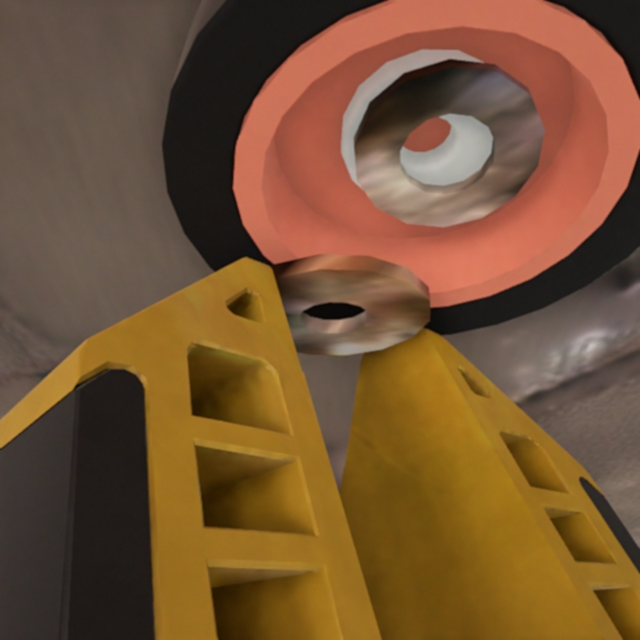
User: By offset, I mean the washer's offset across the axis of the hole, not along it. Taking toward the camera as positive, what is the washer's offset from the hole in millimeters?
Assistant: -17.3 mm
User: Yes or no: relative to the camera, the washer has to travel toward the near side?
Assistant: Yes
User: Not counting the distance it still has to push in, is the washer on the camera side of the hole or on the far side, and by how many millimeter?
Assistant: On the far side, 17.3 mm.
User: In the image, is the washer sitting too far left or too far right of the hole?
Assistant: Left
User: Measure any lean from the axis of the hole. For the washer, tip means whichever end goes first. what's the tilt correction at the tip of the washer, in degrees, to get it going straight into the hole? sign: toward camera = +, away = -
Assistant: -14.5°
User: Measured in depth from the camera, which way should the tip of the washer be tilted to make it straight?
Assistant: Away from the camera
